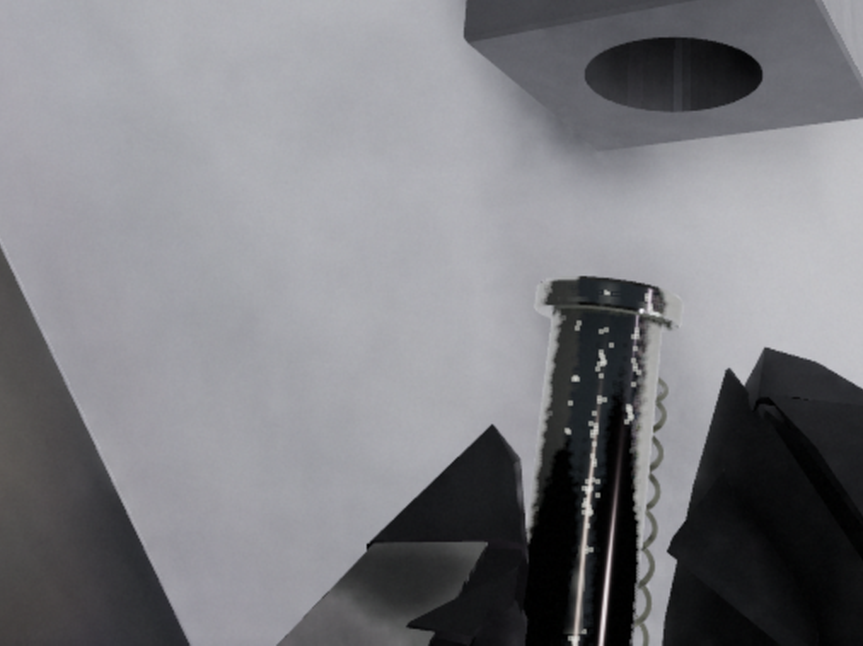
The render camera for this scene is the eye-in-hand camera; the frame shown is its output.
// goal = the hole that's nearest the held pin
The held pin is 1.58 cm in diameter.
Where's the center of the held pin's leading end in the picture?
(610, 291)

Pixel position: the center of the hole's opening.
(672, 77)

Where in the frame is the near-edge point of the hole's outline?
(675, 37)

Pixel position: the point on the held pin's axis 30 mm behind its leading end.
(578, 587)

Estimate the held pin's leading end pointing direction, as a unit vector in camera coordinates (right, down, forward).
[0.13, -0.95, 0.29]

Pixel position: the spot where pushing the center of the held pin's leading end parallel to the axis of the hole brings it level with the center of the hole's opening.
(617, 74)

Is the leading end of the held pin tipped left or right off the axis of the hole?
right

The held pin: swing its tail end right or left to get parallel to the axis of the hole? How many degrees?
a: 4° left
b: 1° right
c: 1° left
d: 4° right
d

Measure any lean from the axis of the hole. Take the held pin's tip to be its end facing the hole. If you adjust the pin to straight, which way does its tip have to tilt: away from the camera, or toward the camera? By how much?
Away from the camera, 3 degrees

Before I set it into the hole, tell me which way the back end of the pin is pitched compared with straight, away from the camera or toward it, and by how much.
Away from the camera by 3°
